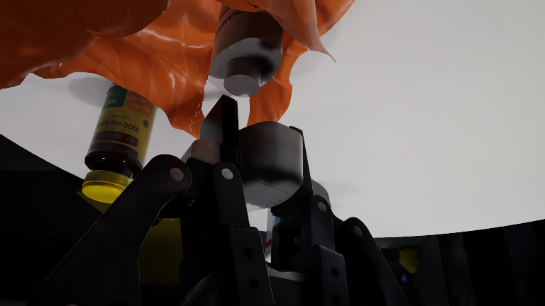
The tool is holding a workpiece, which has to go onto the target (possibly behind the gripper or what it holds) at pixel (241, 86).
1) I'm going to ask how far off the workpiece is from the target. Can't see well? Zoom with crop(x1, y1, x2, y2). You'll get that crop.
crop(140, 0, 390, 250)
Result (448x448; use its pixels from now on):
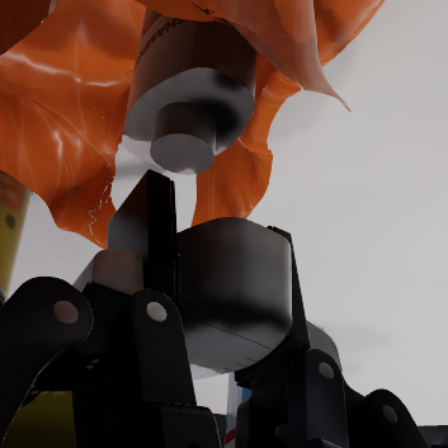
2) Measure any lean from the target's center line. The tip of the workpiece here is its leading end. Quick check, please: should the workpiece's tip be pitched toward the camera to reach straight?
Yes
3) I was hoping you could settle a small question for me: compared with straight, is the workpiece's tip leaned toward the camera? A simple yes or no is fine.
No
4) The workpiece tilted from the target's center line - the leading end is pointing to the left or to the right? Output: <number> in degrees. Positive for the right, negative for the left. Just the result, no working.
-1.0
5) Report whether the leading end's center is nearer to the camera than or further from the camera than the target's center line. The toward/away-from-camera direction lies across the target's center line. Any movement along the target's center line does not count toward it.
Nearer
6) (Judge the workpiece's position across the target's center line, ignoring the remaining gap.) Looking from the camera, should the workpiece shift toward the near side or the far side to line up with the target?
Far side
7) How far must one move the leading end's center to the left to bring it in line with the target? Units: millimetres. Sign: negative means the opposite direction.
9.3
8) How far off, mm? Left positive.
-9.3 mm
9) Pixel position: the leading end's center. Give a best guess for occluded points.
(207,268)
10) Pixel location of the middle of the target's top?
(182,155)
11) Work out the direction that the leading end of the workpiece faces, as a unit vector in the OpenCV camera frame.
[0.03, -0.86, 0.52]
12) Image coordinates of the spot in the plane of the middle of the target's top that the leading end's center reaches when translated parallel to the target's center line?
(217,142)
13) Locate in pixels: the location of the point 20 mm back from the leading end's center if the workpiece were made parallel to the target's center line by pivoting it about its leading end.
(201,343)
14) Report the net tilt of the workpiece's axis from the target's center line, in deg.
2.0°
